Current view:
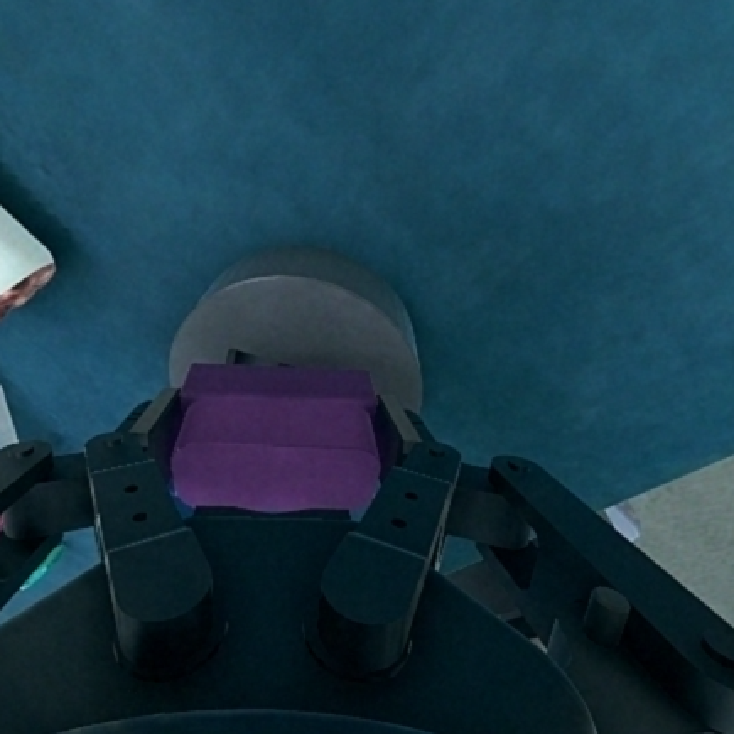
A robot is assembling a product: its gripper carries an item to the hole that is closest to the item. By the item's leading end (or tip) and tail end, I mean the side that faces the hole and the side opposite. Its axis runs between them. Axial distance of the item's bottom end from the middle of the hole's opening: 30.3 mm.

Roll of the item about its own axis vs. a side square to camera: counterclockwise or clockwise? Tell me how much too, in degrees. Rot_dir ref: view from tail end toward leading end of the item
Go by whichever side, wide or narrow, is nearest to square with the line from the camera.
0 degrees

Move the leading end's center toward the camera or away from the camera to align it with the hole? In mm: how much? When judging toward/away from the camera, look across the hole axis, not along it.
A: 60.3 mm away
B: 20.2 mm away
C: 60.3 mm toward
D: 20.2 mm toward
B

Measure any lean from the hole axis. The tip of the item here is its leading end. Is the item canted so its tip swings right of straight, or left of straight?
Left

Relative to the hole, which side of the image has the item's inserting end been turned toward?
Left

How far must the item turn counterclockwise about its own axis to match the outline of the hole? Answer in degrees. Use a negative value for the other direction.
-11

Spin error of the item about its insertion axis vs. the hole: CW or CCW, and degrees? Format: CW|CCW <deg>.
CCW 11

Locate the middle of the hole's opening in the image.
(291, 396)

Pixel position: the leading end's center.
(279, 401)

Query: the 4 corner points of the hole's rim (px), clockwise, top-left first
(228, 347), (371, 389), (348, 440), (218, 403)

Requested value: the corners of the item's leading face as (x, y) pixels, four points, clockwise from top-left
(188, 362), (371, 369), (359, 436), (195, 430)

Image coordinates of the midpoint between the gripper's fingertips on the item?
(279, 417)

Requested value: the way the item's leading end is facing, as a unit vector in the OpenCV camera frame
[-0.02, -0.55, 0.84]

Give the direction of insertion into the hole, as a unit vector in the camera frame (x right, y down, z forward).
[0.13, -0.54, 0.83]

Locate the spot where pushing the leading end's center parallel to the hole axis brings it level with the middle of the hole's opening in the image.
(291, 358)
